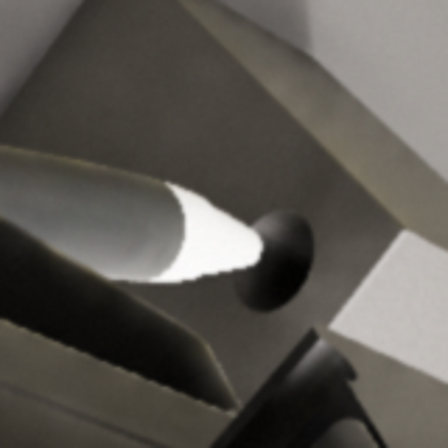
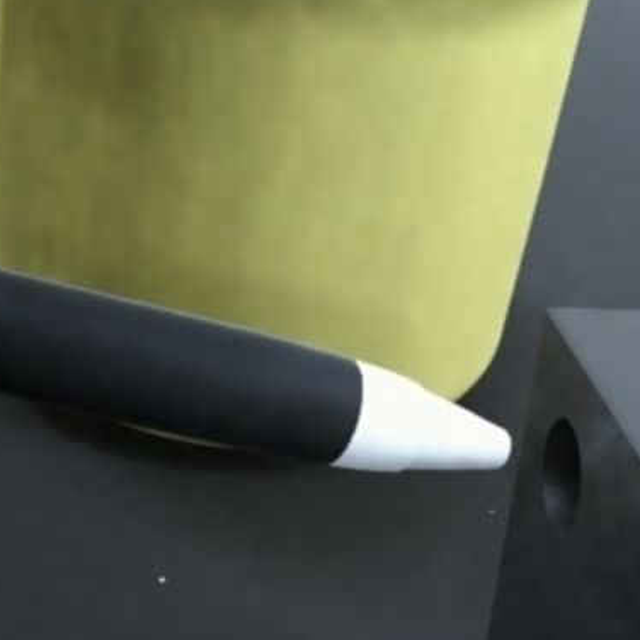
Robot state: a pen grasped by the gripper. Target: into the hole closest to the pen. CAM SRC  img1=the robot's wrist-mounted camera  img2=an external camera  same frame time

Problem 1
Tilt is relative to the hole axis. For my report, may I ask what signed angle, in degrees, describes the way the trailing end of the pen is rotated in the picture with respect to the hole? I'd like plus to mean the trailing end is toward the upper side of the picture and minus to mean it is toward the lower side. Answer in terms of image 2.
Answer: +11°
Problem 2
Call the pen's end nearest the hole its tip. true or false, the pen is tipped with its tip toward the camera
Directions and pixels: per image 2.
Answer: false
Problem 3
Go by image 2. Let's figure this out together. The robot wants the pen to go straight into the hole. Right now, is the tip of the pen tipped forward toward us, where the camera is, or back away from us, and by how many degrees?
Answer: Back away from us, 13 degrees.
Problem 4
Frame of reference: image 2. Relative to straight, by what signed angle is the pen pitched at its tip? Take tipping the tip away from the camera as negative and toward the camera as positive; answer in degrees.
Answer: -13°
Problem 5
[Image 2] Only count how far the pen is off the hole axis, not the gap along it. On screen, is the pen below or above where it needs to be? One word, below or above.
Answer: above
